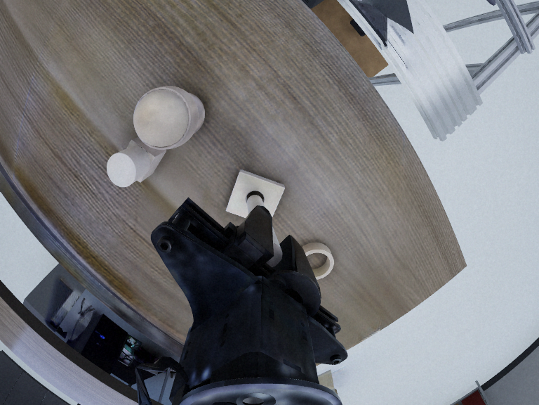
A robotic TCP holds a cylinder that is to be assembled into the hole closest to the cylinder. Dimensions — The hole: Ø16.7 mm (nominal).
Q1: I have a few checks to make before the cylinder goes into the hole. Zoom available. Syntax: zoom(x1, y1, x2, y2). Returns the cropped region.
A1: zoom(210, 150, 310, 250)
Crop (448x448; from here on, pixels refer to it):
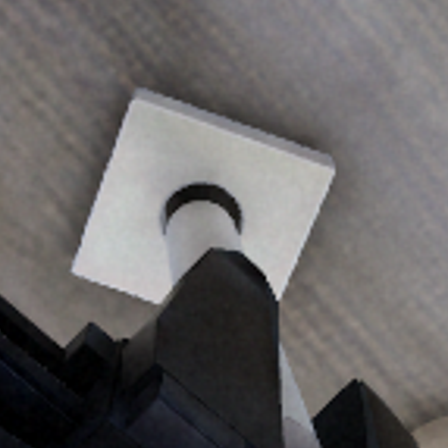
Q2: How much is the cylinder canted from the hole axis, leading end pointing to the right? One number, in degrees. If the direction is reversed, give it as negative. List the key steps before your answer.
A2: Leading end at [200, 234]
10 mm back along its center line: [204, 246]
If it were straight, that would be at [198, 253]
The difference has a component of 4.9 px to the right
At about 4.92 px/mm, that's 4.9 / 4.92 = 1.0 mm
Its tail end leans asin(1.0 / 10) = 6° that way, so its leading end points to the left
So: -6
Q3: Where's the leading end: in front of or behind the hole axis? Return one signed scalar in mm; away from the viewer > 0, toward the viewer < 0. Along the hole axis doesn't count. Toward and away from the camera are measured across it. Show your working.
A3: Leading end at [200, 234], hole at [201, 221]
Gap along the axis ≈ 3.5 mm
Pushed straight in, it lands at [201, 228]
Its miss has a component of 7.2 px away from the viewer
Scale that way ≈ 4.35 px/mm
Offset = 7.2 / 4.35 = 1.7 mm
So: 1.7
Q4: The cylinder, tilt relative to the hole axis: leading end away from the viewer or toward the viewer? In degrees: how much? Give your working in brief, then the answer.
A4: If it were straight, the cylinder would be seen about 22° from end-on
It's seen about 14° from end-on
Its tail end leans 22 - 14 = 8° toward the viewer, so its leading end points away from the viewer
So: Away, 8°
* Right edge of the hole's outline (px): [242, 226]
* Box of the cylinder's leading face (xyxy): [165, 200, 235, 268]
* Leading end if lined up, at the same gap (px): [200, 227]
